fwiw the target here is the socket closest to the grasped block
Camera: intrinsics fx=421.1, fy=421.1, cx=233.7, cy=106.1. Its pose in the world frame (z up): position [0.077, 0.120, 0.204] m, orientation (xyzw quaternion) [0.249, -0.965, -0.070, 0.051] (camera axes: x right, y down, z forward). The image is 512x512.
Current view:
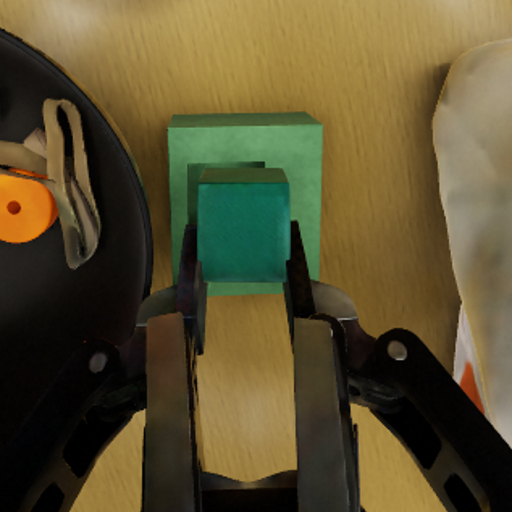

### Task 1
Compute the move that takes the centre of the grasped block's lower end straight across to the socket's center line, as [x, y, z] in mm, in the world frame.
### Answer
[3.4, 6.2, 0.0]
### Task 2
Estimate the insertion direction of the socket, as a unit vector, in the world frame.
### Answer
[0.00, 0.00, -1.00]
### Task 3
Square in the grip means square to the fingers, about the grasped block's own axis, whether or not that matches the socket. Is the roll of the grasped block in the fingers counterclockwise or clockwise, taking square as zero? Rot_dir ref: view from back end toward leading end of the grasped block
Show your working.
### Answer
Across its leading end, its midline runs from (204, 210) to (283, 211)
Square in the fingers, that would run from (205, 212) to (283, 209)
So it's rolled about 3° clockwise
Answer: clockwise
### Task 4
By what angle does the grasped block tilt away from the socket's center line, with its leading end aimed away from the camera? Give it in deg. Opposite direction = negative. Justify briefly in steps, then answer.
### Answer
If it were straight, the grasped block would be seen about 24° from end-on
It's seen about 18° from end-on
Its back end leans 24 - 18 = 6° towards the camera, so its leading end points away from the camera
Answer: 6
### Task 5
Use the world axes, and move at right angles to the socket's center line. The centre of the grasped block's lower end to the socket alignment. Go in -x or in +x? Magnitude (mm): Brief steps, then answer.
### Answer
Move right ≈ -6.5 mm, along [-0.78, -0.62, 0.00]
Move away from the camera ≈ 2.8 mm, along [-0.62, 0.78, 0.00]
x: -6.5 × -0.78 + 2.8 × -0.62 = 3.3 mm
Answer: +x, 3.3 mm
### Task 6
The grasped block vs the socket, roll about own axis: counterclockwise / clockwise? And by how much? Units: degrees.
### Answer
0°
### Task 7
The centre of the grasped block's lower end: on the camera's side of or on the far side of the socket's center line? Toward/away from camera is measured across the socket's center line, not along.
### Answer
camera's side
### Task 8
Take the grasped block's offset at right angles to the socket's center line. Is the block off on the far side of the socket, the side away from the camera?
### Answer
No
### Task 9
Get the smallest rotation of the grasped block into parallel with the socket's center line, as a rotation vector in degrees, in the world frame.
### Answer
[-2, -8, 0]
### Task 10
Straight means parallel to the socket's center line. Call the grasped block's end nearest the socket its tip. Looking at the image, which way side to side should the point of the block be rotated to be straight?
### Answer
Left
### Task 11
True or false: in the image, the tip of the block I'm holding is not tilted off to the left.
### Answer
True
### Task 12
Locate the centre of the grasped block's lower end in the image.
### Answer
(244, 210)
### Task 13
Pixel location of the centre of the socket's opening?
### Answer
(226, 203)
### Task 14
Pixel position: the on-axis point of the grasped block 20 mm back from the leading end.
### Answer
(242, 229)
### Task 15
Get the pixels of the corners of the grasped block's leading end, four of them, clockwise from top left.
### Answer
(204, 167), (284, 167), (283, 254), (205, 253)
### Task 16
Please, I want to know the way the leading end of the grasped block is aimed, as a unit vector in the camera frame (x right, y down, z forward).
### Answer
[0.05, -0.07, 1.00]
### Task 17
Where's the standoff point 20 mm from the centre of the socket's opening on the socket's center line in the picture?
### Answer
(229, 223)
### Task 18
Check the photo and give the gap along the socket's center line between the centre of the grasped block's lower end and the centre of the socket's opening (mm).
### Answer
17.0 mm
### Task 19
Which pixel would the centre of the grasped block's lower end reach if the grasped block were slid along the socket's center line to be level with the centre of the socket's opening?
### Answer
(240, 194)
